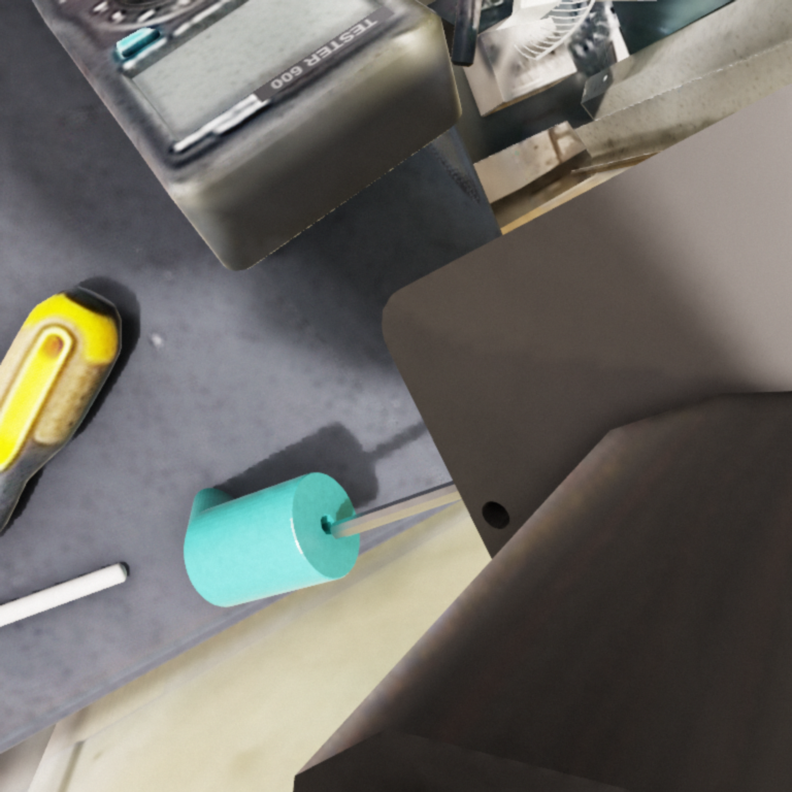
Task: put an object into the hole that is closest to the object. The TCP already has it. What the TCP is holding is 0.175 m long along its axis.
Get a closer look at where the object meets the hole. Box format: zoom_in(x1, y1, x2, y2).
zoom_in(300, 440, 430, 570)
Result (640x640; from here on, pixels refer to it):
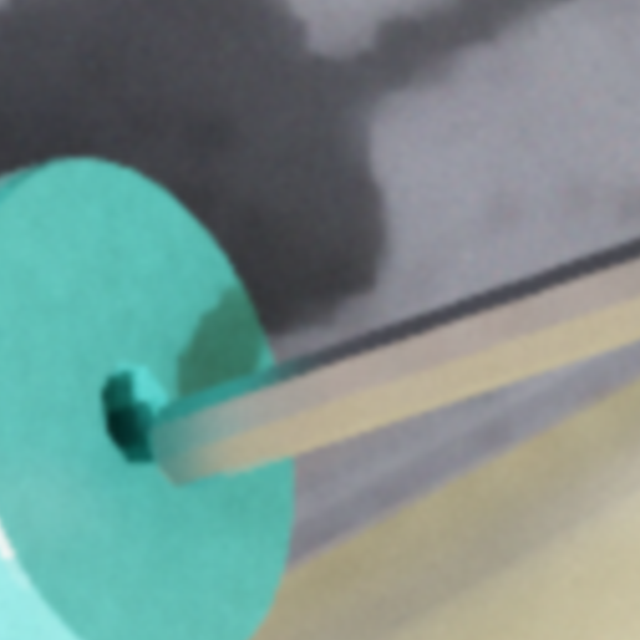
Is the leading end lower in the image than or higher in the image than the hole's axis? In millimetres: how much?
2.6 mm lower
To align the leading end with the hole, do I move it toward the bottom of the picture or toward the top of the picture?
Up
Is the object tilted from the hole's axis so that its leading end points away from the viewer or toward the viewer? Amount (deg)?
2 degrees toward
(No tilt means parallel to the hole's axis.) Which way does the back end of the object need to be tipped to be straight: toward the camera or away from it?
The back end needs to be tipped toward the camera.
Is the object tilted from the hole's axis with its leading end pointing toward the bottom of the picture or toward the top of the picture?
Down
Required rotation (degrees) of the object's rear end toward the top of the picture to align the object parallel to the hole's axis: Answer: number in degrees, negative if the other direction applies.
-2
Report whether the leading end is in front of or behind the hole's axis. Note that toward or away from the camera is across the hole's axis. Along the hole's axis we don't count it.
In front
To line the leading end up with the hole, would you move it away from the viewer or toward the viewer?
Away
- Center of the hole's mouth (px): [136, 413]
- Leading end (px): [166, 450]
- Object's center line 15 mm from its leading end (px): [379, 376]
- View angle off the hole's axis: 54 degrees
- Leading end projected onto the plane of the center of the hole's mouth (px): [132, 460]
